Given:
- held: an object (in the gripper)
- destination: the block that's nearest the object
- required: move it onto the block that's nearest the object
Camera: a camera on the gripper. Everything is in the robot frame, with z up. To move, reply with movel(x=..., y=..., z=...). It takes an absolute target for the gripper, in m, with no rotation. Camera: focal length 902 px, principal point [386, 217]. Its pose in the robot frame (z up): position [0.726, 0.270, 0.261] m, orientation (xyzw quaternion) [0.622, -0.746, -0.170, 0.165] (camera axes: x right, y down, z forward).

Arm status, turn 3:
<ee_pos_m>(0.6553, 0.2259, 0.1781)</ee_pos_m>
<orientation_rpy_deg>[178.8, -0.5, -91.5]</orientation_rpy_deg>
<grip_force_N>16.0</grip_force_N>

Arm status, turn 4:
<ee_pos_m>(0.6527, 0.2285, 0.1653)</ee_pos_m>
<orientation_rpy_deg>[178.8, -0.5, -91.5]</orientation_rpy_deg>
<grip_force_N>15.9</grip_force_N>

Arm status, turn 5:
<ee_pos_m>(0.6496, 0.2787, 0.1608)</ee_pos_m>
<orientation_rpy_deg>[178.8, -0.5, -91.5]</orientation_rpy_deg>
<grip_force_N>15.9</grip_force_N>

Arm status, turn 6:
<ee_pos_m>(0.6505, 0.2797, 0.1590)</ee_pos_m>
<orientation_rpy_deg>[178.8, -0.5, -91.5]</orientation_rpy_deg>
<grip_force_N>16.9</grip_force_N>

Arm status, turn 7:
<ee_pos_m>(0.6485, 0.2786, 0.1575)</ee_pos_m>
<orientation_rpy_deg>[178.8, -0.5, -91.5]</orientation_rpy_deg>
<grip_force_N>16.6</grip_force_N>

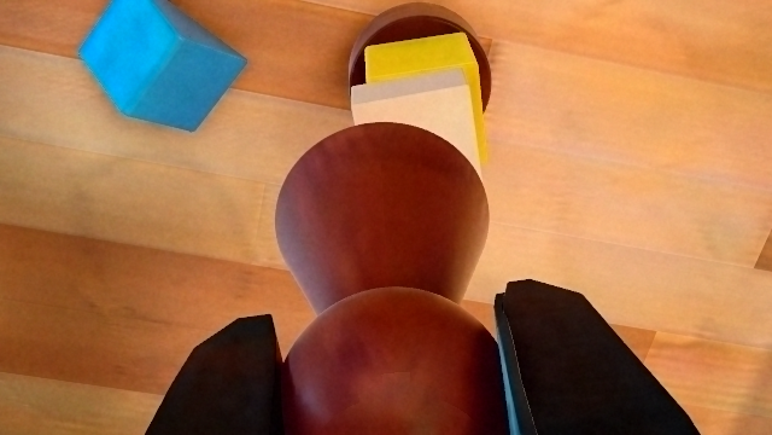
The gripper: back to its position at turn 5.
movel(x=0.6496, y=0.2787, z=0.1608)
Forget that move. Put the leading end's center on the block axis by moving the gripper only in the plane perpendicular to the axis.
movel(x=0.6380, y=0.2697, z=0.1575)
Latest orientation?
[178.8, -0.5, -91.5]
